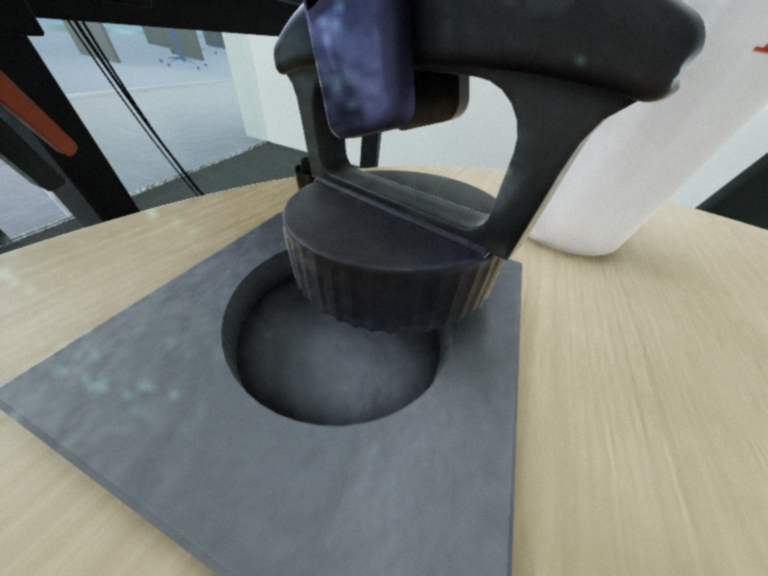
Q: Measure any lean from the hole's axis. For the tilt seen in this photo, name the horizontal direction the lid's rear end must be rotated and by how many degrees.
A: Right, 6.1°
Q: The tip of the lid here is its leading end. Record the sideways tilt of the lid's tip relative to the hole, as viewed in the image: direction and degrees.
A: Right, 6.1°
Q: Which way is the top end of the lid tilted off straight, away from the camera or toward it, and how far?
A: Away from the camera, 4.7 degrees
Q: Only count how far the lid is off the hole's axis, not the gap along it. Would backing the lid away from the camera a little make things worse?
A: Yes
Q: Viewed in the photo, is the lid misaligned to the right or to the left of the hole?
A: Right
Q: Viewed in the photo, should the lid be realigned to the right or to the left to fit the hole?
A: Left
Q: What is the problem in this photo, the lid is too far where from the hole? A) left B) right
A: B
